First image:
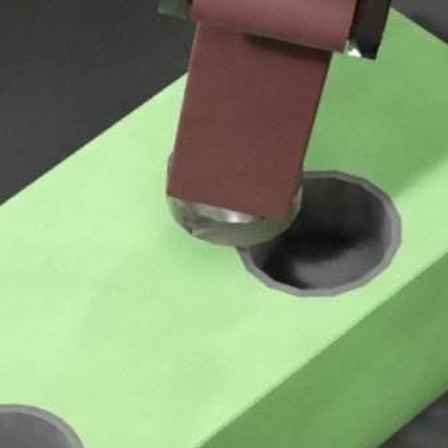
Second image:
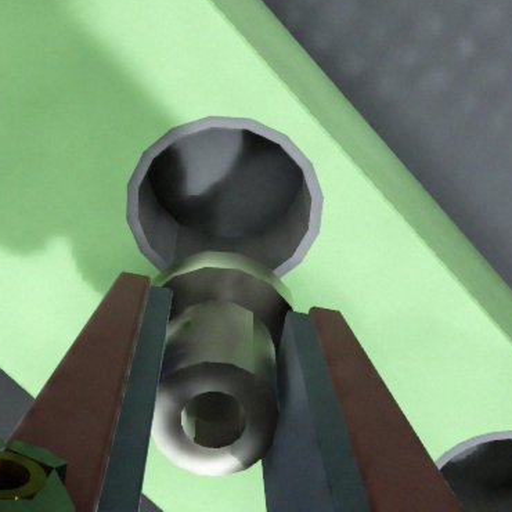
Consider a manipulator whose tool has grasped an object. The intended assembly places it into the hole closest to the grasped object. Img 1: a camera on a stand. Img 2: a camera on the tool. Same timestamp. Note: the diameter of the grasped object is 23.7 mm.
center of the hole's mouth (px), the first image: [318, 232]
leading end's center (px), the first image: [233, 195]
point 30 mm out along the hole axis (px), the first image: [307, 117]
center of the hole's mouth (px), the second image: [224, 208]
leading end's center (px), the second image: [218, 326]
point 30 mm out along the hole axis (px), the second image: [220, 310]
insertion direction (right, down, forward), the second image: [0.04, -0.43, 0.90]
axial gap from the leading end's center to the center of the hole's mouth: 1.1 cm
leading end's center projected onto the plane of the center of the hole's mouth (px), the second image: [219, 290]
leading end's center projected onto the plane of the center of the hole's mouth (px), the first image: [238, 235]

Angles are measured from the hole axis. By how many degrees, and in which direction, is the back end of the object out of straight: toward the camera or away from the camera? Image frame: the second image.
7°, toward the camera

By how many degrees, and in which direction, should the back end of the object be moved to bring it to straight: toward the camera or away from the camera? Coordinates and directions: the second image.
7°, away from the camera

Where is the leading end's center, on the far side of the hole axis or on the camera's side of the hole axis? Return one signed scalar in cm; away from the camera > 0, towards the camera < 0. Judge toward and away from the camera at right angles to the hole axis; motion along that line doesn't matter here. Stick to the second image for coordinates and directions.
1.4

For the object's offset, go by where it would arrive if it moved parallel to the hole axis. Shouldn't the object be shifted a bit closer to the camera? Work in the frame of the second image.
Yes

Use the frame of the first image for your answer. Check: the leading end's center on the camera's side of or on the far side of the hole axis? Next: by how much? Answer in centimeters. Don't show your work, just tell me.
far side, 0.1 cm

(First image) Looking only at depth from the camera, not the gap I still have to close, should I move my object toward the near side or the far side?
Toward the near side.
